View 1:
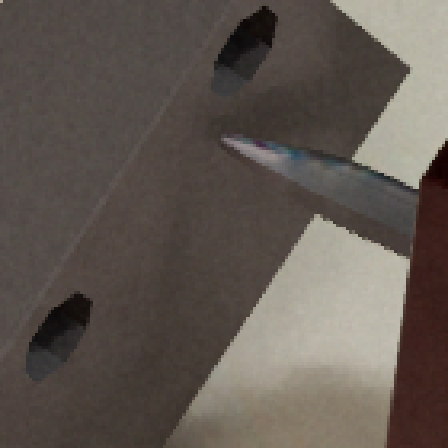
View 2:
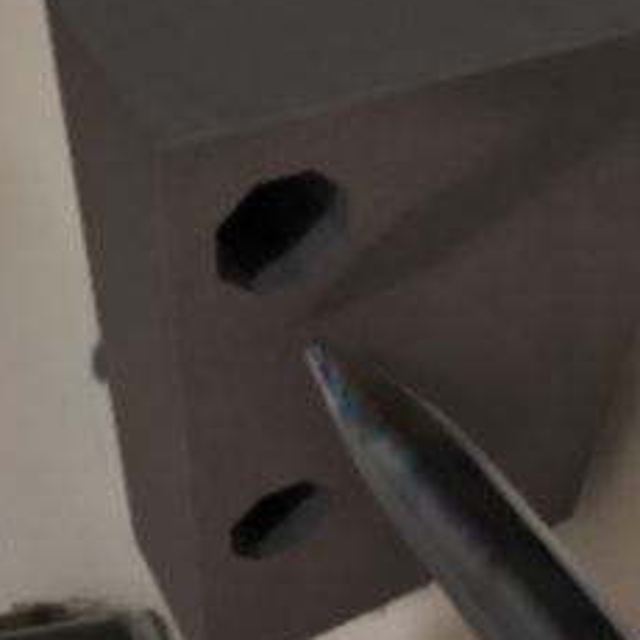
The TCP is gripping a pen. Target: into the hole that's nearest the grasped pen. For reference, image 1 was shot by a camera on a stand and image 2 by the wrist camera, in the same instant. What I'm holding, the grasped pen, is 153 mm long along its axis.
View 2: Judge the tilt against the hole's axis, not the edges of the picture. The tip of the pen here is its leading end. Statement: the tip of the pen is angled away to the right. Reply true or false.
false

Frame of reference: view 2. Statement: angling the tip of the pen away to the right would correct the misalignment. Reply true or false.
true

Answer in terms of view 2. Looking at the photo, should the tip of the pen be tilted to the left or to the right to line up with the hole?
To the right.

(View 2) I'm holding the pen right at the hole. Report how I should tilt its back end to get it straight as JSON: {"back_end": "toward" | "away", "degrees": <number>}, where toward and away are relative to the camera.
{"back_end": "away", "degrees": 7}

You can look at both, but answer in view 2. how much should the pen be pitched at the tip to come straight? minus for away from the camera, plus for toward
+7°

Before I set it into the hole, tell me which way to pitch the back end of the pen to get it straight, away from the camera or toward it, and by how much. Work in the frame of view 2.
Away from the camera by 7°

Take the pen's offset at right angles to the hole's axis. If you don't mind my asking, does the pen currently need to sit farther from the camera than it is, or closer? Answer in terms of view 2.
closer

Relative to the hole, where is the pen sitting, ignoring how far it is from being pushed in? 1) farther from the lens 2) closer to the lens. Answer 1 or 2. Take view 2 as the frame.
1

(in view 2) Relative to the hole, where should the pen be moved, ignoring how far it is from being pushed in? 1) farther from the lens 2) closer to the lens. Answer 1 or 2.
2
